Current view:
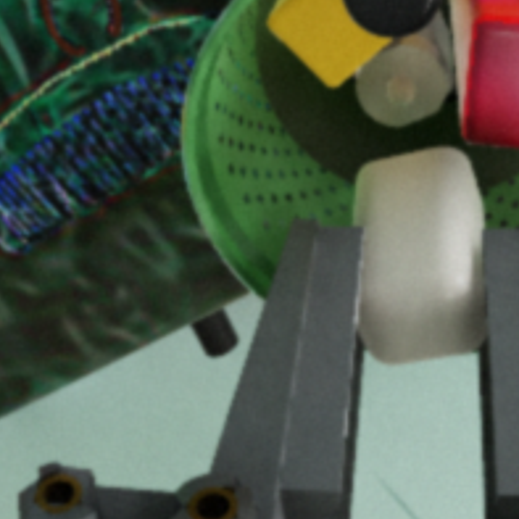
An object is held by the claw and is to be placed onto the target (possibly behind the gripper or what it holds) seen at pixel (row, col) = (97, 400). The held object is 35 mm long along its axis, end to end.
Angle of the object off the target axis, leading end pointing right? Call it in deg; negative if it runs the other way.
-1

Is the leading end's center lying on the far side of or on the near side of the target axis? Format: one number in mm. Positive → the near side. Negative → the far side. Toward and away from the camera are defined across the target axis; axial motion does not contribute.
-4

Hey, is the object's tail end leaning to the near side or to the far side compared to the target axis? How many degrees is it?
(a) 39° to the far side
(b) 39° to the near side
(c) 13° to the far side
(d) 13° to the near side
c

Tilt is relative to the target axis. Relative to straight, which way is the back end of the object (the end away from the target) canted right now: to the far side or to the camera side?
Far side
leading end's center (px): (420, 193)
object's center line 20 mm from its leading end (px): (419, 269)
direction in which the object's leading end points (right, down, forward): [0.04, -0.64, 0.77]
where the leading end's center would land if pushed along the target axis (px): (421, 113)
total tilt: 13°
